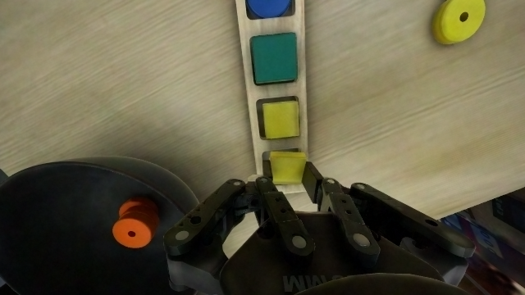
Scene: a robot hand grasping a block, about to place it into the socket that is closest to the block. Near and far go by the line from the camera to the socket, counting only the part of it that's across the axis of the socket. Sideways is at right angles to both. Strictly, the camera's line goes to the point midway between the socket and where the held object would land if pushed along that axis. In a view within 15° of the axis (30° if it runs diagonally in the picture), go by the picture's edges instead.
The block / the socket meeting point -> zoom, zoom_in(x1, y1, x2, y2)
zoom_in(230, 110, 330, 210)
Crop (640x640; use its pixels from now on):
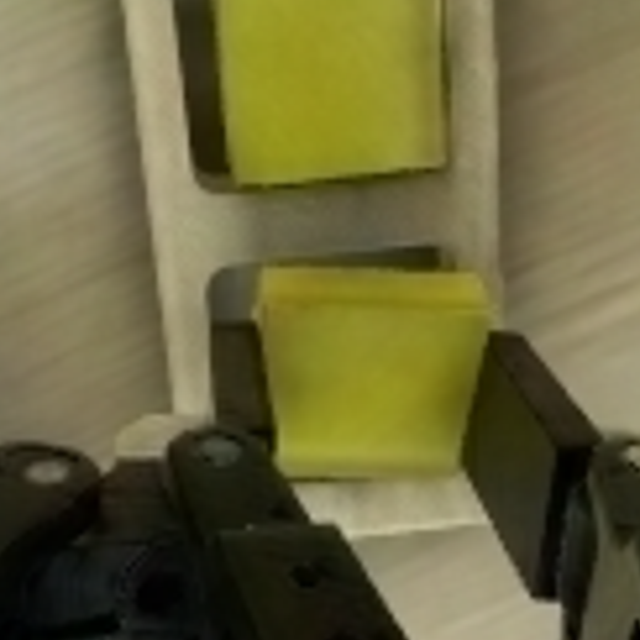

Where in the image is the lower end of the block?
(354, 353)

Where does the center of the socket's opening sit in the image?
(337, 370)

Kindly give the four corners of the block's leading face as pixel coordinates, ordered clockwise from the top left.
(258, 261), (478, 270), (442, 436), (241, 429)

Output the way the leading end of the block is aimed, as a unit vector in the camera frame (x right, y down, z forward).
[-0.02, -0.53, 0.85]

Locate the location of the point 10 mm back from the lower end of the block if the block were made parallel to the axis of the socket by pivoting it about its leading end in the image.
(365, 380)

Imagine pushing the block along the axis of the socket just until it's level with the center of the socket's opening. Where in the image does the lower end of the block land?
(348, 336)

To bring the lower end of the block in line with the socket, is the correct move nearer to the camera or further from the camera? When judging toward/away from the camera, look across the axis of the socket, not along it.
further

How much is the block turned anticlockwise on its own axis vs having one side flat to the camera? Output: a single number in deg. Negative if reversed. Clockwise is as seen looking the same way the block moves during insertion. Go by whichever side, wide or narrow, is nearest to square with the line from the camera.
-17

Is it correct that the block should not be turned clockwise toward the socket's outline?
Yes

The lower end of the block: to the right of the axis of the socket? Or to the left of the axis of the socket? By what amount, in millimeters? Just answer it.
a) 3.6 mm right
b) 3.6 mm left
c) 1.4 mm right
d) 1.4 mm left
a

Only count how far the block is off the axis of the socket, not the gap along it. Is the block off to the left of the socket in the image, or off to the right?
It's off to the right.

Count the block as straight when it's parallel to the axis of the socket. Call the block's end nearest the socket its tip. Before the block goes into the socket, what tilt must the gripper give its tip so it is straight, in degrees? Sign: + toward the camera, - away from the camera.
-13°

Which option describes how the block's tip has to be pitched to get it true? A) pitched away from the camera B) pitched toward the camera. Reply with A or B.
A

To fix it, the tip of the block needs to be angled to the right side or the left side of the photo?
It needs to be angled to the left side.

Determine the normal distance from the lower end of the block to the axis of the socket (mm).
6.1 mm
